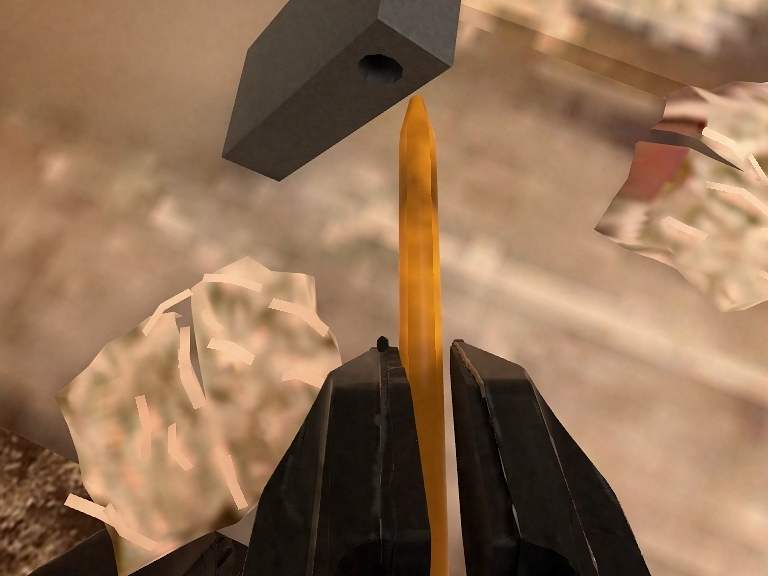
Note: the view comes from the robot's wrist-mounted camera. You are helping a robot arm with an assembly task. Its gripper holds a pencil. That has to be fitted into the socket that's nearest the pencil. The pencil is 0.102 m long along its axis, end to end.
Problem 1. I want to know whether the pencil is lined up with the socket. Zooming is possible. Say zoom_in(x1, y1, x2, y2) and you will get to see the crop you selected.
zoom_in(310, 0, 550, 240)
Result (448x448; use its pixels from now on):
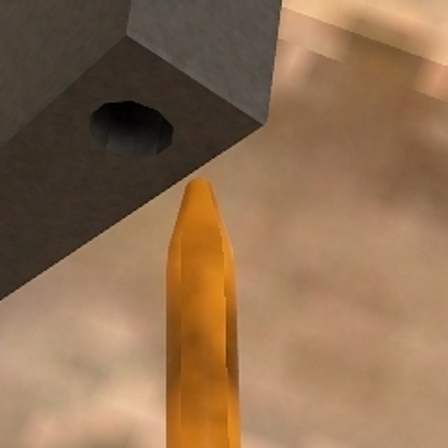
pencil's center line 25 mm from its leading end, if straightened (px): (170, 379)

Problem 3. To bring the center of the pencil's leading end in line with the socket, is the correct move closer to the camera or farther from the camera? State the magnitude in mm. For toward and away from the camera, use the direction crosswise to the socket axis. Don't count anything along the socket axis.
closer, 0.4 mm
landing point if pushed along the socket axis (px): (203, 144)
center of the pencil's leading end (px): (198, 181)

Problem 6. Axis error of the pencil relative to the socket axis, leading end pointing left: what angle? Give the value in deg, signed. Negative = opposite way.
7

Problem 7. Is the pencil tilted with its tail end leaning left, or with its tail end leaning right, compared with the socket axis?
right
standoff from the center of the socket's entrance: 5.1 mm
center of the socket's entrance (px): (131, 130)

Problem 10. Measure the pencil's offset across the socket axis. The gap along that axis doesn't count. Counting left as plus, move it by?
8.6 mm

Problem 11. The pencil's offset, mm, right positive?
8.6 mm

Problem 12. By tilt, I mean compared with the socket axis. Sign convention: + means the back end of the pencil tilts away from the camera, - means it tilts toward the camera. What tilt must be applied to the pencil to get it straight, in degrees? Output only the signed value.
+4
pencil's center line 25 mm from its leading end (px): (201, 375)
